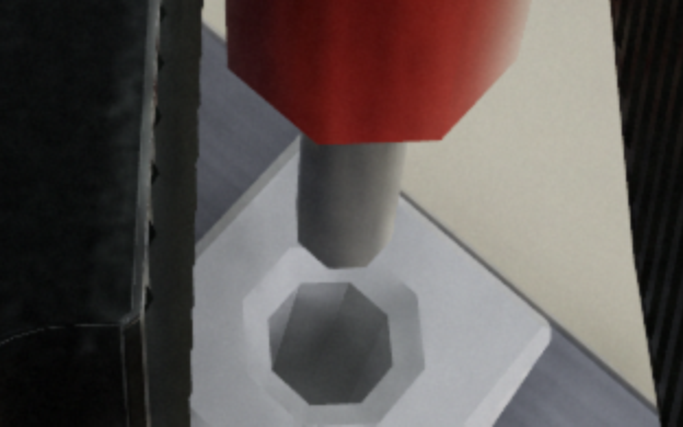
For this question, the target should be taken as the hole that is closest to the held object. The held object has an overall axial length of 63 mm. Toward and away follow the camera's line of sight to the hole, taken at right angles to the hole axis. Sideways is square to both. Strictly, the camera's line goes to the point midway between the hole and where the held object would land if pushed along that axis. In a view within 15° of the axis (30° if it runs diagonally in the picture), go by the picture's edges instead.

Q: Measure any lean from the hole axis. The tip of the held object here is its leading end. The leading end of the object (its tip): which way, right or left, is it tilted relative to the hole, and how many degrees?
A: Right, 5°
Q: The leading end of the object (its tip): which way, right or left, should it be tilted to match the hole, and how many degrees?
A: Left, 5°
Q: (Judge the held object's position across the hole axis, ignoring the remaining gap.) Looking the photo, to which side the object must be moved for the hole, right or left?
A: Right
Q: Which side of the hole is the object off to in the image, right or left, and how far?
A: Left, 1.5 mm
